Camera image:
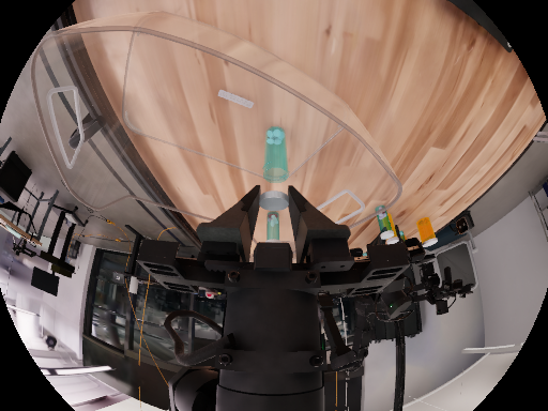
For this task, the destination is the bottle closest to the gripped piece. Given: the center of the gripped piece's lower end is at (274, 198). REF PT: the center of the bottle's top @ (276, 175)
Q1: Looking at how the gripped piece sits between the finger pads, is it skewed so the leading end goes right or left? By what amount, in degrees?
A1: Can't tell exactly from this view: somewhere between 27 deg left and 7 deg right. I'd look again from closer, or from another side.

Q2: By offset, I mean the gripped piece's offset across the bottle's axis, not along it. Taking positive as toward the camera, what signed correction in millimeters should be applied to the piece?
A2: +11 mm

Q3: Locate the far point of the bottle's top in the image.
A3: (276, 183)

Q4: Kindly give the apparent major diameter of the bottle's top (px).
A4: 26 px

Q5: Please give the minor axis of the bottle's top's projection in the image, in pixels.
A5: 16 px

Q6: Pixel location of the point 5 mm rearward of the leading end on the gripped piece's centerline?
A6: (274, 203)

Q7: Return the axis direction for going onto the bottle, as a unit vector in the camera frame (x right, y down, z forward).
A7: [-0.01, -0.86, 0.52]

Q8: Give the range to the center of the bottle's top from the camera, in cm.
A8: 17.6 cm

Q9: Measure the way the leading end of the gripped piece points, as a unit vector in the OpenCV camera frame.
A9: [0.01, -0.89, 0.46]

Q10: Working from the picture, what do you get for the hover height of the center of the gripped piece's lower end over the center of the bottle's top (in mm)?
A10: 16 mm

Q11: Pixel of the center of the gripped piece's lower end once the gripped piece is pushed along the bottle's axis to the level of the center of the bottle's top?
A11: (274, 183)

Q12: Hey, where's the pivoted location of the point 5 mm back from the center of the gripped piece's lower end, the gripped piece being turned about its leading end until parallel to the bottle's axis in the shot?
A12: (274, 202)
